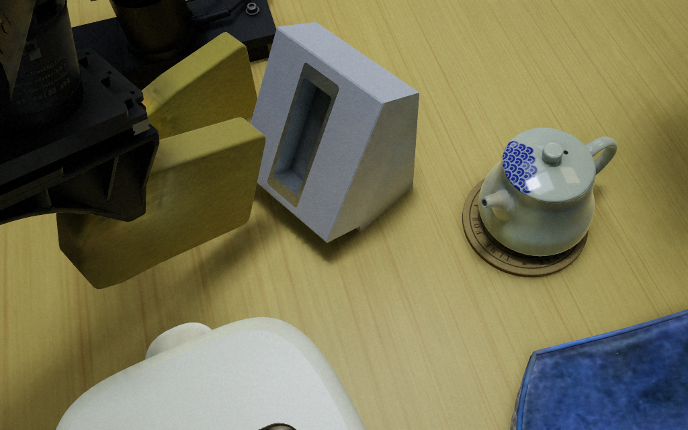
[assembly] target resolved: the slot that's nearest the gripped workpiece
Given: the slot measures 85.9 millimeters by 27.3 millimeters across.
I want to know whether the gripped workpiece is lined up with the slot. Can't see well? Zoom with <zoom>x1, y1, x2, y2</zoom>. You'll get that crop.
<zoom>0, 0, 400, 400</zoom>
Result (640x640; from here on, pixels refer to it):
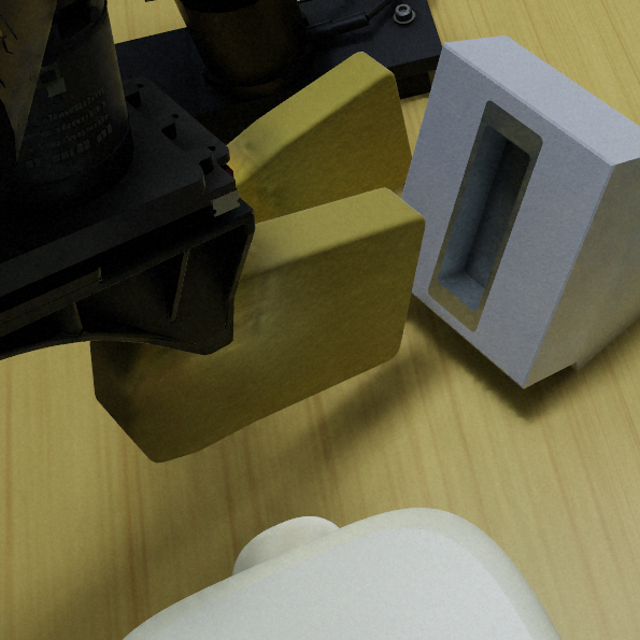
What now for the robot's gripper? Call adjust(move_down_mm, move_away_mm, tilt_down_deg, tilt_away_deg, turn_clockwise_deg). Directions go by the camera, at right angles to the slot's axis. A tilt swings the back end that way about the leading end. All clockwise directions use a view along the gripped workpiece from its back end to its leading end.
adjust(-10.2, -32.4, -2, -4, 1)
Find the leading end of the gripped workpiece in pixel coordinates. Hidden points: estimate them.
(396, 274)
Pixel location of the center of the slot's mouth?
(480, 222)
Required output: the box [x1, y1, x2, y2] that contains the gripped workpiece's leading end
[367, 188, 428, 352]
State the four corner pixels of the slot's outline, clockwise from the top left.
(486, 123), (531, 156), (475, 313), (436, 280)
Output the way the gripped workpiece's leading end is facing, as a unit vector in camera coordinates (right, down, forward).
[0.66, -0.35, 0.67]
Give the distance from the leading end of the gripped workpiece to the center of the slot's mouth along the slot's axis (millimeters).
29
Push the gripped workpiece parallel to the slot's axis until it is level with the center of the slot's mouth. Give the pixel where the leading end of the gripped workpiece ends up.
(441, 258)
